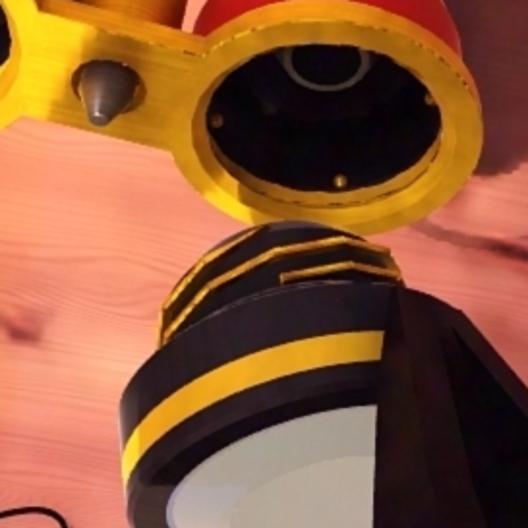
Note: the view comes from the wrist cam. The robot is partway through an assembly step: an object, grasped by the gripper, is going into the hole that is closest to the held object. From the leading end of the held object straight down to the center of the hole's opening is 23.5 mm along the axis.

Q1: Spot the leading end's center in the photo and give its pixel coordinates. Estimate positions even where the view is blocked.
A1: x=273, y=275
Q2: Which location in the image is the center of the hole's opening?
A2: x=322, y=142
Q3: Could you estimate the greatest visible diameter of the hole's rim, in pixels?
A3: 258
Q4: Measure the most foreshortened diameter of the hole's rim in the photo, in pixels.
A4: 177
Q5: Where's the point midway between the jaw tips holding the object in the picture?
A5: x=334, y=409
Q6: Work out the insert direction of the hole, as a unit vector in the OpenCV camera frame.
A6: [0.06, -0.70, 0.71]
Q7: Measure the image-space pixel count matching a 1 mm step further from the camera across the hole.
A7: 4.0
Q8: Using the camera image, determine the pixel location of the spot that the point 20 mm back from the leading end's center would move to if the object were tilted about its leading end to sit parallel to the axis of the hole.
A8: x=263, y=389
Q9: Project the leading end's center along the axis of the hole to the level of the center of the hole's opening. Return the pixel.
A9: x=283, y=164
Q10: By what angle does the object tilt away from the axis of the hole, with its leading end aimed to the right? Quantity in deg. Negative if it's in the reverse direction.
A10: -15.2
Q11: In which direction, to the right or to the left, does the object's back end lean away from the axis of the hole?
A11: right
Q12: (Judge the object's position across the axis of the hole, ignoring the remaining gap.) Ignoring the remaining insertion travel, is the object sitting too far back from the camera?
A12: Yes.
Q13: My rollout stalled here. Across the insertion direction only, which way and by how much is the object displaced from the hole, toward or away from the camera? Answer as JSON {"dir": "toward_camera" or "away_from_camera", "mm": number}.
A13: {"dir": "away_from_camera", "mm": 6.4}
